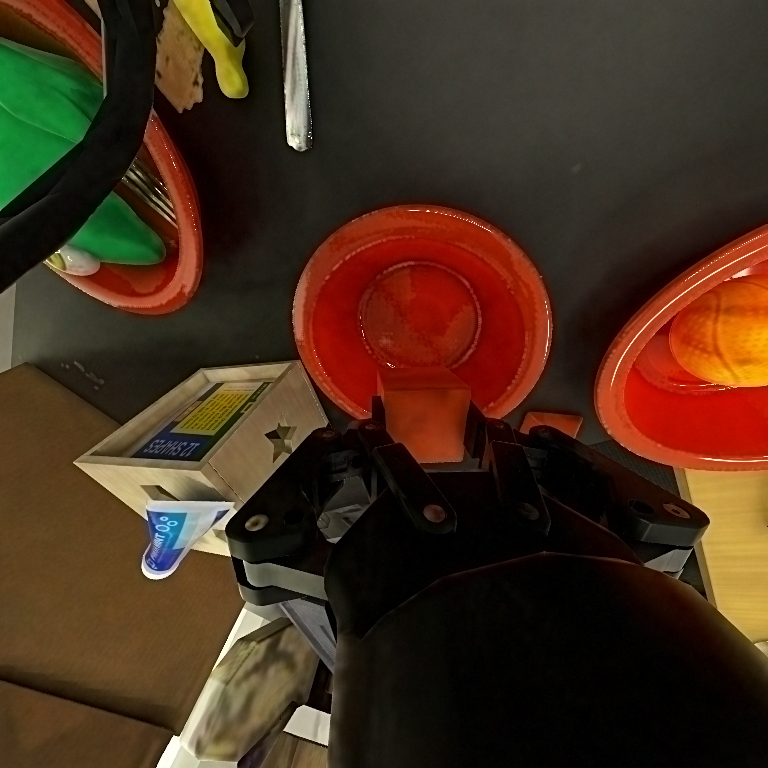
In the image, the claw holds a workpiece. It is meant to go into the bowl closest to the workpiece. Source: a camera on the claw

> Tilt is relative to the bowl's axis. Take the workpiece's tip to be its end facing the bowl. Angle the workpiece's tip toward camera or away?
toward

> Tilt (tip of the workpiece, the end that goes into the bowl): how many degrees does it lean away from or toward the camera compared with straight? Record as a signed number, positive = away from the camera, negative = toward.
19°

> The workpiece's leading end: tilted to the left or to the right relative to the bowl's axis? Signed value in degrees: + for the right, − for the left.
-13

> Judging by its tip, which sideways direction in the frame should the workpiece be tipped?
Right

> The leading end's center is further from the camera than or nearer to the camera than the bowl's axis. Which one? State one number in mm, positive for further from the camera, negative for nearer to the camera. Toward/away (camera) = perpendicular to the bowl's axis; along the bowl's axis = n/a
23.1

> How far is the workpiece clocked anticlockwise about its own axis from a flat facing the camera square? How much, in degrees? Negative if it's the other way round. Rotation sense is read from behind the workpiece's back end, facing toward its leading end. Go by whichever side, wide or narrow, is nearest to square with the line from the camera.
-18
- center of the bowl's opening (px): (407, 354)
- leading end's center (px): (410, 398)
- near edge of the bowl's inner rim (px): (436, 238)
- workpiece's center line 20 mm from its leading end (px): (414, 411)
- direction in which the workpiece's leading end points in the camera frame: [-0.05, -0.37, 0.93]
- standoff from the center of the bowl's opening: 18.9 mm
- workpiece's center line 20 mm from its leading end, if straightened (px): (405, 418)
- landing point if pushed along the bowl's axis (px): (414, 382)
